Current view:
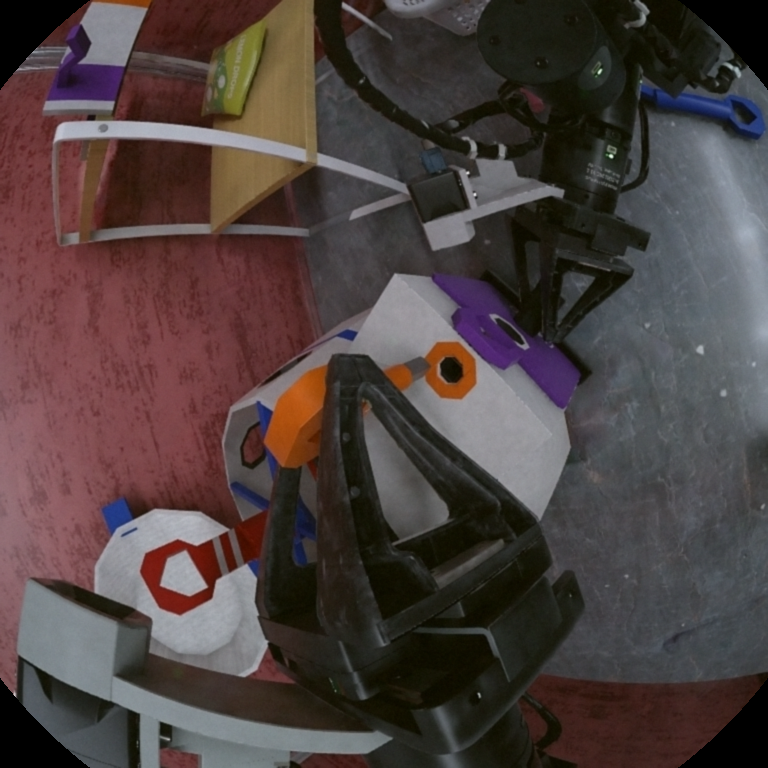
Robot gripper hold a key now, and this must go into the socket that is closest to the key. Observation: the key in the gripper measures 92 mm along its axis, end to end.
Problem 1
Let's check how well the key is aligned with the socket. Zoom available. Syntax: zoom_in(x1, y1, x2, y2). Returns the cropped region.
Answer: zoom_in(400, 290, 510, 400)
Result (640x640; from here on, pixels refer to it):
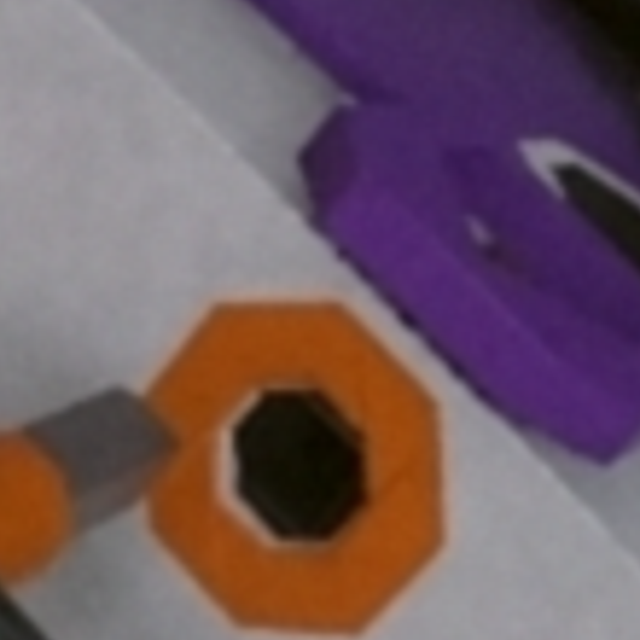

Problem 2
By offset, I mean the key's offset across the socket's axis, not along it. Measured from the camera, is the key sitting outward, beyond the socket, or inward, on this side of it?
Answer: Outward

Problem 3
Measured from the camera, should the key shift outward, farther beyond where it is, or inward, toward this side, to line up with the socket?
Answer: Inward

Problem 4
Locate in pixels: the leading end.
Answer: (143, 436)

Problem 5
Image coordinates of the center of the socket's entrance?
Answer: (287, 469)

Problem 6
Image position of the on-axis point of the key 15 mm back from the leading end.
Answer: (53, 480)

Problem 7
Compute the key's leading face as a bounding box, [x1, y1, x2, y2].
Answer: [98, 384, 190, 488]

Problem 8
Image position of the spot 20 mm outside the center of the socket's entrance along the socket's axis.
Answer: (182, 510)

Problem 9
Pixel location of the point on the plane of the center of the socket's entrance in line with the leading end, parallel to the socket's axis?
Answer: (227, 410)
